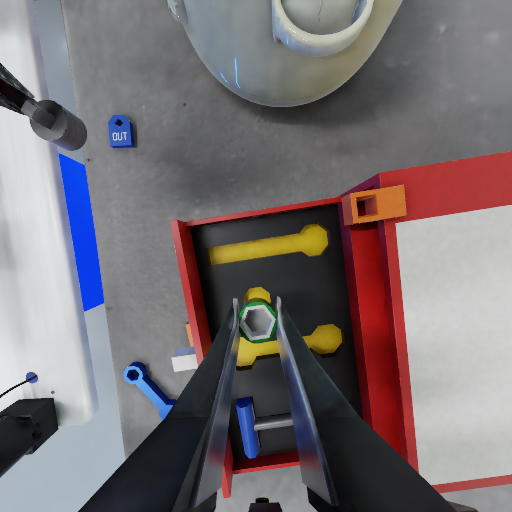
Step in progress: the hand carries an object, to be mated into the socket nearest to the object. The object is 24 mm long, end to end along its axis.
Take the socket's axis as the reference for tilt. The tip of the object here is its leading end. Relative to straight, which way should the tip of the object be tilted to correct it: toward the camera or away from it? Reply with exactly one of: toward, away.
toward
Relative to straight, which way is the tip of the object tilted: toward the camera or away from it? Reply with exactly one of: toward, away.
away
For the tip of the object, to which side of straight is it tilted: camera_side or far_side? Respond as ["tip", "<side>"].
["tip", "far_side"]
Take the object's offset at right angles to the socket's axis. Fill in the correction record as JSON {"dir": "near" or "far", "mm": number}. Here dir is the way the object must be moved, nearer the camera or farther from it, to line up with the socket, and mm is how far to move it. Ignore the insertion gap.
{"dir": "far", "mm": 4}
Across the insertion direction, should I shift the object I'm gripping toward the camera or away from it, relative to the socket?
I should shift it away from the camera.
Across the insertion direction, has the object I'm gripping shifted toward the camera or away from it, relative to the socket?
It has shifted toward the camera.
